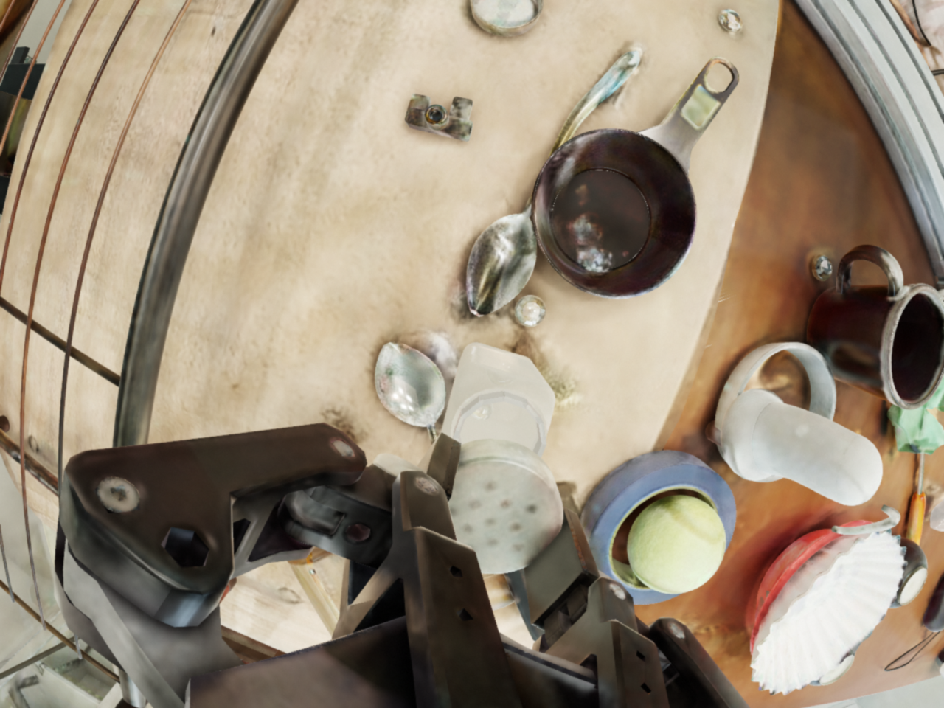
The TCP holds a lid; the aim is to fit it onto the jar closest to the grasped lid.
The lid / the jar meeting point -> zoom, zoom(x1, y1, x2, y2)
zoom(380, 300, 640, 560)
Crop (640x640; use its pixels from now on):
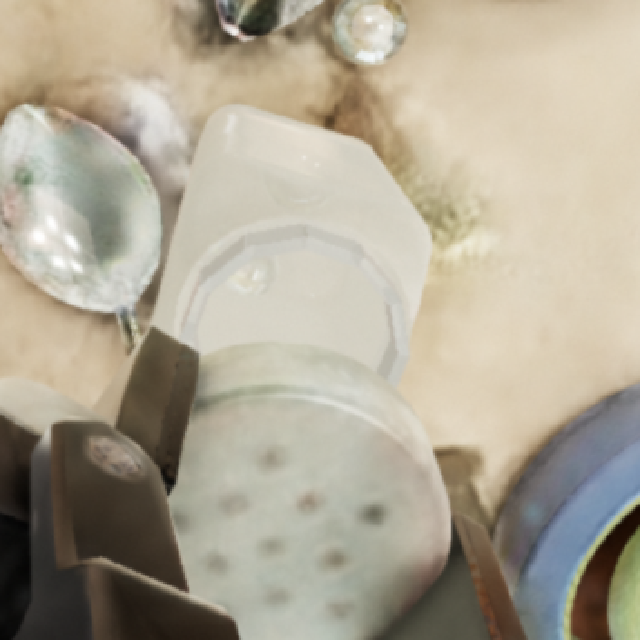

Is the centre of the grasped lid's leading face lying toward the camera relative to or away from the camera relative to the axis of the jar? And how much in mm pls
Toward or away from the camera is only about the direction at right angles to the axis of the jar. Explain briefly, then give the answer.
Leading end at (275, 482), jar at (295, 348)
Gap along the axis ≈ 31.9 mm
Pushed straight on, it lands at (269, 390)
Its miss has a component of 38.8 px away from the camera
Scale that way ≈ 6.04 px/mm
Offset = 38.8 / 6.04 = 6.4 mm
So: Away, 6.4 mm

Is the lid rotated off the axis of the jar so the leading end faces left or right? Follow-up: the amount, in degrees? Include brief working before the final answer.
Leading end at (275, 482)
10 mm back along its center line: (276, 520)
If it were straight, that would be at (278, 519)
The difference has a component of 2.1 px left
At about 8.31 px/mm, that's 2.1 / 8.31 = 0.3 mm
Its tail end leans asin(0.3 / 10) = 2° that way, so its leading end points right
So: Right, 2°

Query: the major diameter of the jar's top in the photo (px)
229 px

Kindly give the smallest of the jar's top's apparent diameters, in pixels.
212 px

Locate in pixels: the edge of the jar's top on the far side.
(305, 453)

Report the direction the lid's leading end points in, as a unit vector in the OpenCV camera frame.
[0.03, -0.17, 0.98]
